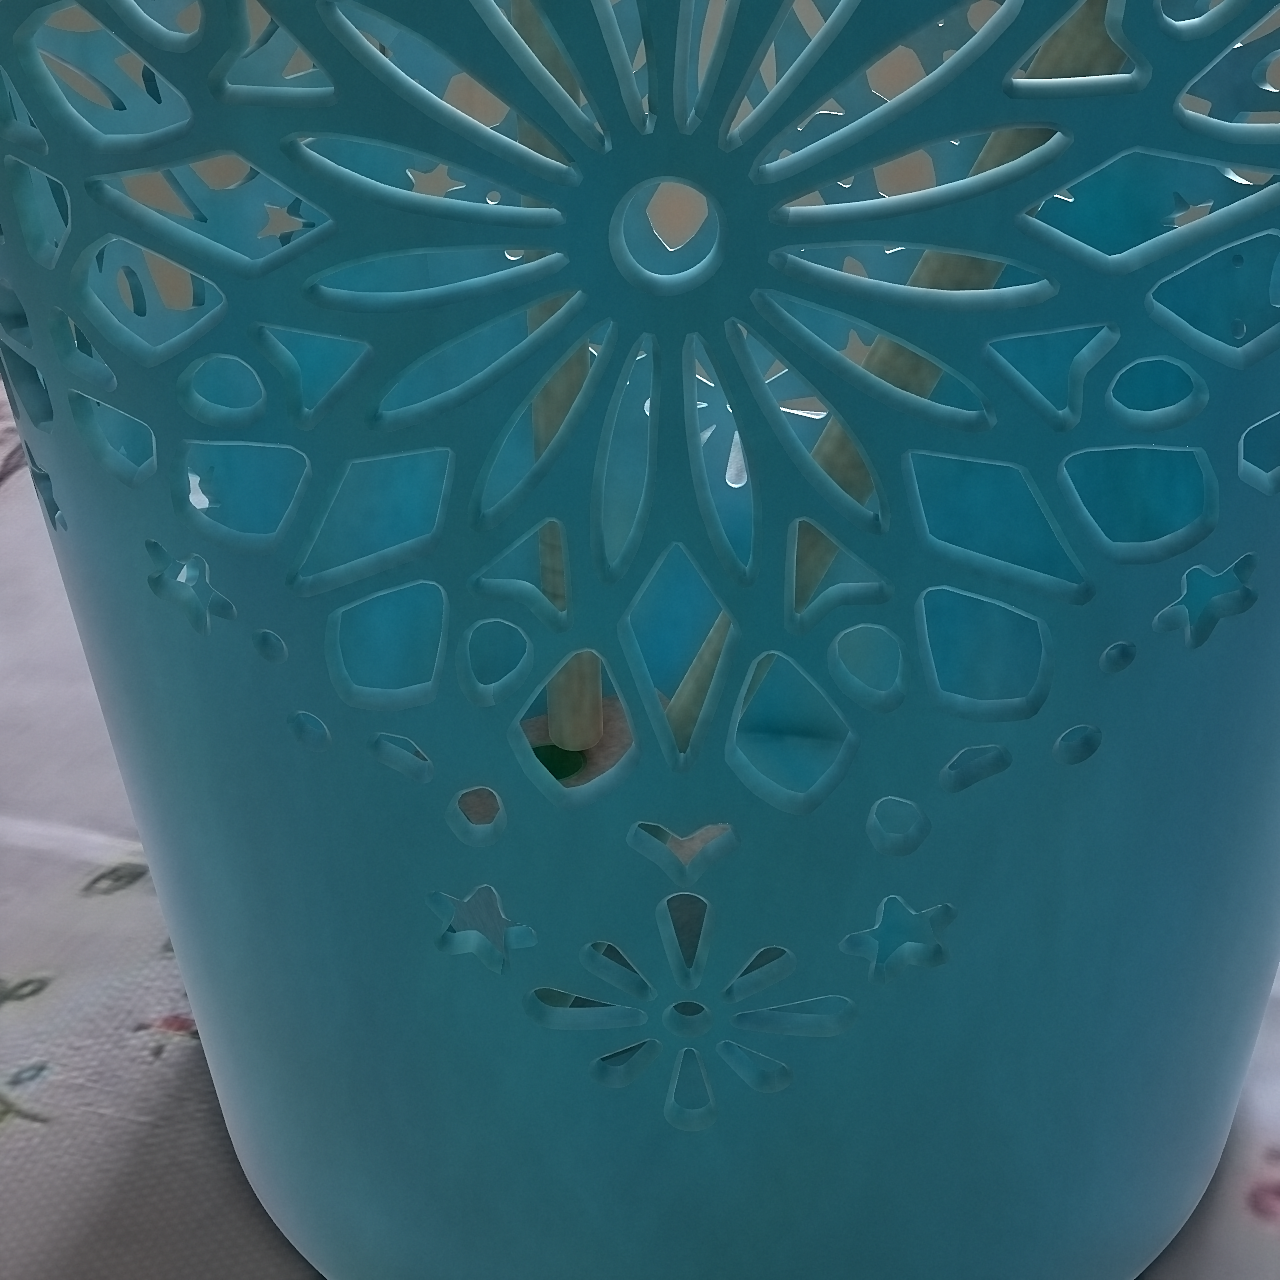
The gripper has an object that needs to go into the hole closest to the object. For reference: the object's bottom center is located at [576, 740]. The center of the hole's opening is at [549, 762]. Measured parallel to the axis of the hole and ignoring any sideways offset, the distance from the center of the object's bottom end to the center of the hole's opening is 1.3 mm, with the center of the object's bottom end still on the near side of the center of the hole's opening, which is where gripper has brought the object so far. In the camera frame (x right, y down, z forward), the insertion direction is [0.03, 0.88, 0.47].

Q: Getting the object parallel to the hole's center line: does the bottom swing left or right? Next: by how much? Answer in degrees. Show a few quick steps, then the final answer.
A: Bottom at [576, 740]
50 mm back along its center line: [556, 275]
If it were straight, that would be at [551, 273]
The difference has a component of 4.4 px right
At about 10.96 px/mm, that's 4.4 / 10.96 = 0.4 mm
Its tail end leans asin(0.4 / 50) = 0° that way
So: 0°

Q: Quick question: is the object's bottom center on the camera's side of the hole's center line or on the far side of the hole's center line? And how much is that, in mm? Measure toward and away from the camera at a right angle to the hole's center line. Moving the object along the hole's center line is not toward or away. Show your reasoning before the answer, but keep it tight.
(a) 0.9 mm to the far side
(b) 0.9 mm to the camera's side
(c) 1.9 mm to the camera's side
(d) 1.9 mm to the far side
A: Bottom at [576, 740], hole at [549, 762]
Gap along the axis ≈ 1.3 mm
Pushed straight in, it lands at [577, 751]
Its miss has a component of 9.5 px away from the camera
Scale that way ≈ 5.06 px/mm
Offset = 9.5 / 5.06 = 1.9 mm
So: d

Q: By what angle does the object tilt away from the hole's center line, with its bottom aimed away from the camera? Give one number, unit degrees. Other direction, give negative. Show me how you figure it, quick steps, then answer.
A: If it were straight, the object would be seen about 59° from end-on
It's seen about 58° from end-on
Its tail end leans 59 - 58 = 1° towards the camera, so its bottom points away from the camera
So: 1

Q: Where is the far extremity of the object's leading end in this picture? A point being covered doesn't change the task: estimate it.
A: [575, 726]

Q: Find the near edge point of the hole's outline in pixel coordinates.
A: [550, 780]

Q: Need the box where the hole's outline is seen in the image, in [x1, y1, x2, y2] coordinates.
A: [515, 745, 582, 780]

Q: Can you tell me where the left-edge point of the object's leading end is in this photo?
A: [549, 742]

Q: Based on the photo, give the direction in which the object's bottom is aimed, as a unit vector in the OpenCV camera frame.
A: [0.02, 0.87, 0.48]

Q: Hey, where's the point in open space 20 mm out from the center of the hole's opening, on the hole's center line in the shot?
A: [538, 589]
